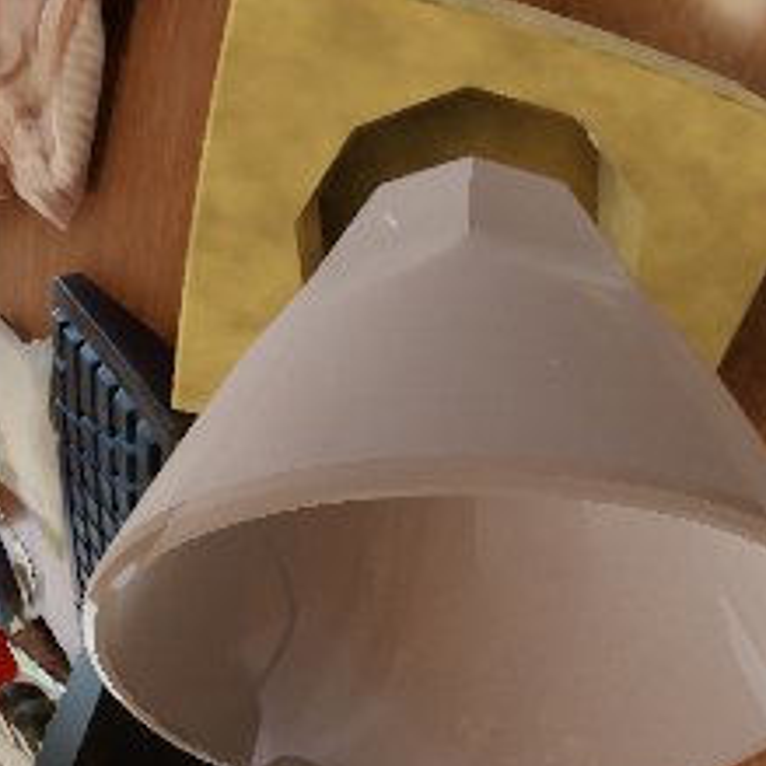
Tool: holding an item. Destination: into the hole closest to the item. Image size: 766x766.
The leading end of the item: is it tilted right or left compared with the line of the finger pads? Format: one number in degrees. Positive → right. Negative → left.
1

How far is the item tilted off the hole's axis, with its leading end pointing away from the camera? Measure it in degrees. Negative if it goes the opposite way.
-7

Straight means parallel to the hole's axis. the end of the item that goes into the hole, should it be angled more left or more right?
left

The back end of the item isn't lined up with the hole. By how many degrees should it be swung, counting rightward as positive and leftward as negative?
+6°
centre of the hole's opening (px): (472, 264)
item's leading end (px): (473, 281)
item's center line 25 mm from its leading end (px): (473, 421)
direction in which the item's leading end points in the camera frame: [0.01, -0.65, 0.76]
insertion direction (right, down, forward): [-0.07, -0.53, 0.84]
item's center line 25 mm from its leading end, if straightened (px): (495, 393)
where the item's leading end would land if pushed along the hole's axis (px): (470, 262)
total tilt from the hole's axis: 10 deg
